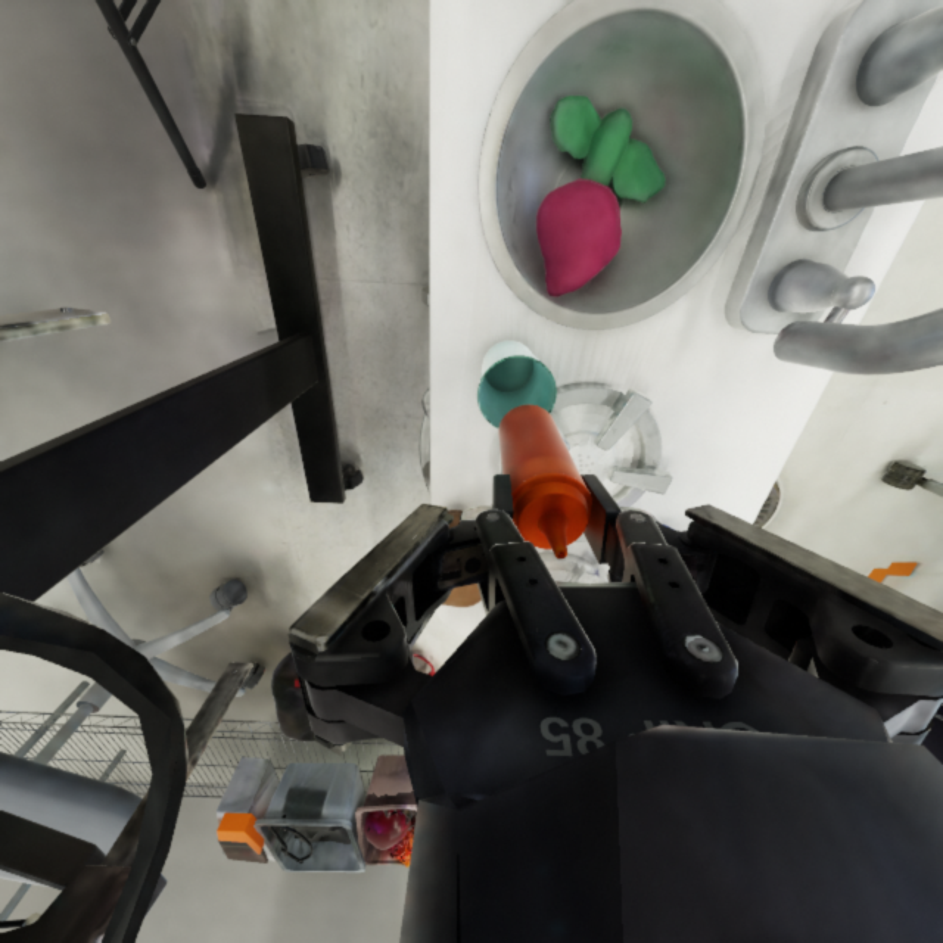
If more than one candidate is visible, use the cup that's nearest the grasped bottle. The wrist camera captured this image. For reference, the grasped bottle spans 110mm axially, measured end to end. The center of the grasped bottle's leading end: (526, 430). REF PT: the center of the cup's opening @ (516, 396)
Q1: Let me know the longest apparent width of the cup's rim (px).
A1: 77
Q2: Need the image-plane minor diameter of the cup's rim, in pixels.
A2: 72
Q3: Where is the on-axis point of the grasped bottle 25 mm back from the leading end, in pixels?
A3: (531, 449)
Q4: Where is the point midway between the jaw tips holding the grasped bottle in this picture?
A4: (542, 493)
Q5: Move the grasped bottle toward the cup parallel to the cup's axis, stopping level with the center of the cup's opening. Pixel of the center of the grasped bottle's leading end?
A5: (524, 425)
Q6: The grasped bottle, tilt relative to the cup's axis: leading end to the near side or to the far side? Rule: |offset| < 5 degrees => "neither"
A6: neither
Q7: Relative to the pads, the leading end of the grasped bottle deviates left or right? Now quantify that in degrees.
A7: 1 degree left
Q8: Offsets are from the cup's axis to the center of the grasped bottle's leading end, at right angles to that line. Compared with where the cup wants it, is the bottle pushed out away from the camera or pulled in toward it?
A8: Pushed out
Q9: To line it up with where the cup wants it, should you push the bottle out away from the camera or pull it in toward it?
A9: Pull in
